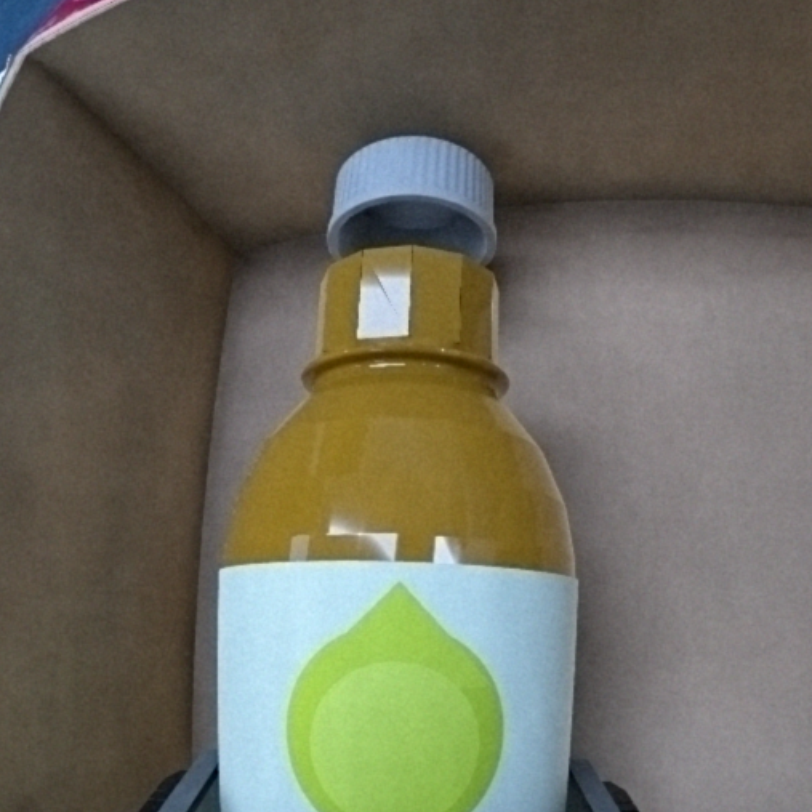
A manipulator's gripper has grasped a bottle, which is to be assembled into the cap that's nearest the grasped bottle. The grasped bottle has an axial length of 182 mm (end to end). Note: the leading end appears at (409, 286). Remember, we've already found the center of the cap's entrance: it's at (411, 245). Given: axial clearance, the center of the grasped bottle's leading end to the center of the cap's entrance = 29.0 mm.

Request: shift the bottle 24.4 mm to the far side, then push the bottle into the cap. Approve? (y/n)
No. Tilt the bottle's rear end 7° to the near side, pivoting on its leading end. Then make that move, and guide it straight in.

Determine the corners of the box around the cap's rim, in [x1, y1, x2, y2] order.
[336, 200, 486, 284]

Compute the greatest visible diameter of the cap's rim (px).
151

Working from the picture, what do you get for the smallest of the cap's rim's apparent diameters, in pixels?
84

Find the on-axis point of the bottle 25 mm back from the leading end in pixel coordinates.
(405, 399)

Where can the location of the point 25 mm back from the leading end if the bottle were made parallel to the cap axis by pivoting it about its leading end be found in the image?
(404, 394)

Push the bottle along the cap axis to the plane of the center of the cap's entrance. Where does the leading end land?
(415, 183)

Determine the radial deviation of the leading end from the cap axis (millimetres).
24.4
